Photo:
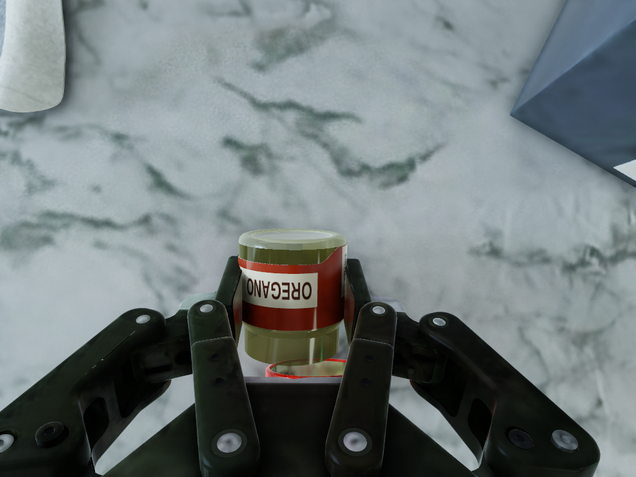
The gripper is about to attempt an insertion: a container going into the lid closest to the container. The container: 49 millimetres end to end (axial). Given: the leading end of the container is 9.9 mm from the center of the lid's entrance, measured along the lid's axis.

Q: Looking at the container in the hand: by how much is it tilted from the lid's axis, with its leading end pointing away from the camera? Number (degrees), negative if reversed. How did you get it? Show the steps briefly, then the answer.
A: If it were straight, the container would be seen about 82° from end-on
It's seen about 68° from end-on
Its back end leans 82 - 68 = 14° towards the camera, so its leading end points away from the camera
Final answer: 14

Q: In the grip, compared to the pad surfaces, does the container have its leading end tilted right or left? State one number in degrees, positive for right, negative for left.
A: 1
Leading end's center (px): (292, 346)
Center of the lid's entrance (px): (315, 366)
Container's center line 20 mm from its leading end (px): (292, 300)
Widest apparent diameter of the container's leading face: 94 px
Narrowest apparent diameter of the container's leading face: 37 px
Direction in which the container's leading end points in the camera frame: [-0.01, 0.99, 0.14]
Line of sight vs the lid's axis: 79 degrees
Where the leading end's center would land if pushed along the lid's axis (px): (292, 369)
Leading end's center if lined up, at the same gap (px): (315, 343)
